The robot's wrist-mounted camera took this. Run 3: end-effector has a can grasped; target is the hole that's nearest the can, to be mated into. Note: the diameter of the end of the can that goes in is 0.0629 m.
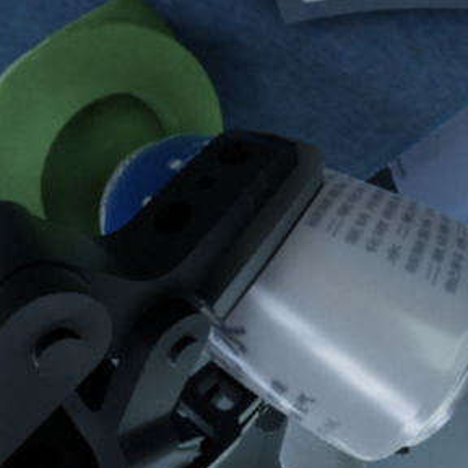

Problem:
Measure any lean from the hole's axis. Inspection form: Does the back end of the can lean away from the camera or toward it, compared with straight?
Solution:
The back end leans 2° toward the camera.
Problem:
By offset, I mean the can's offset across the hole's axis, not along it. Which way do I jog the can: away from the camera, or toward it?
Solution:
toward
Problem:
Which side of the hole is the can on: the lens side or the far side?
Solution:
the far side
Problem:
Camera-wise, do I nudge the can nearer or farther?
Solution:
nearer
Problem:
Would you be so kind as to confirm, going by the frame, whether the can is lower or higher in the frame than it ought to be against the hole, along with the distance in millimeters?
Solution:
Lower, 2 mm
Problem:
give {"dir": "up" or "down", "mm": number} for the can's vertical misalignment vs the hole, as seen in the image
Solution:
{"dir": "down", "mm": 2}
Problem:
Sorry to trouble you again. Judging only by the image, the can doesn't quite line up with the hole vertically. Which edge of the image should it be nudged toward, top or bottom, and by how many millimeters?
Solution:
Top, 2 mm
